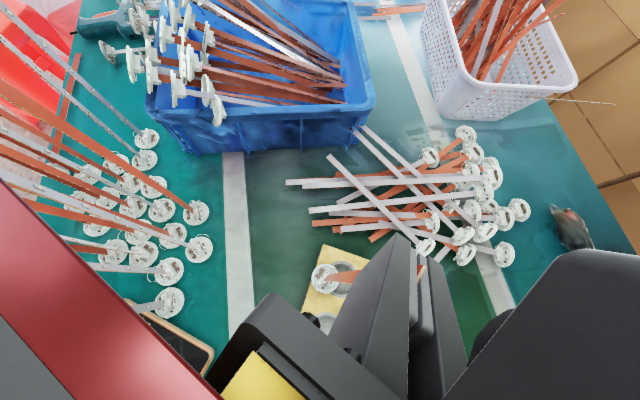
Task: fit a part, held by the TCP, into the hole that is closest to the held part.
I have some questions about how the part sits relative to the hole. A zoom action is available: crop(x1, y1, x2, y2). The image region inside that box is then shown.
crop(270, 220, 370, 320)
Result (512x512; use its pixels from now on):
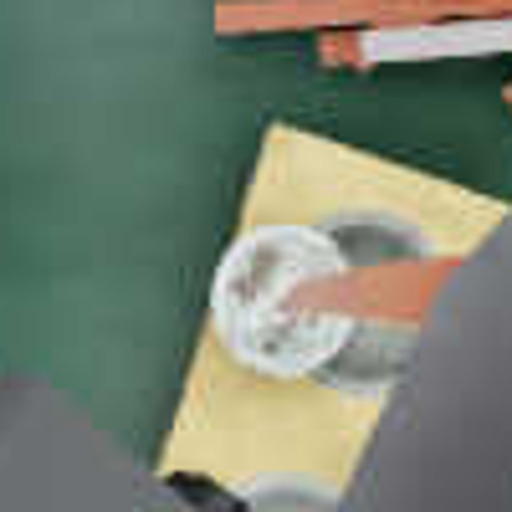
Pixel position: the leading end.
(283, 298)
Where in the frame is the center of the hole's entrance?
(365, 300)
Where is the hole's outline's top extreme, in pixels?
(362, 220)
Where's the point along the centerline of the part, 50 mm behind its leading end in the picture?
(299, 299)
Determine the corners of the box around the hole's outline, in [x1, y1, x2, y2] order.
[289, 222, 439, 384]
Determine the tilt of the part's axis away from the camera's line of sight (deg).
5 degrees
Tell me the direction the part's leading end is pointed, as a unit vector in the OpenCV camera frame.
[-0.06, 0.32, 0.95]
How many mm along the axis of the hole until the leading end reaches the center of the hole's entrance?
Can't tell exactly when looking along the axis: about 0 to 7 mm. A side view would settle it.
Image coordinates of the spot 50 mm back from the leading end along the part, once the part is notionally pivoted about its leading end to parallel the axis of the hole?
(302, 298)
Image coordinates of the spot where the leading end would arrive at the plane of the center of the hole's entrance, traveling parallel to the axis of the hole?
(282, 298)
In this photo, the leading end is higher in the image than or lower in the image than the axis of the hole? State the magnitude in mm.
Higher, 0.8 mm
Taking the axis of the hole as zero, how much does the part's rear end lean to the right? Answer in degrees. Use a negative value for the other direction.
-1
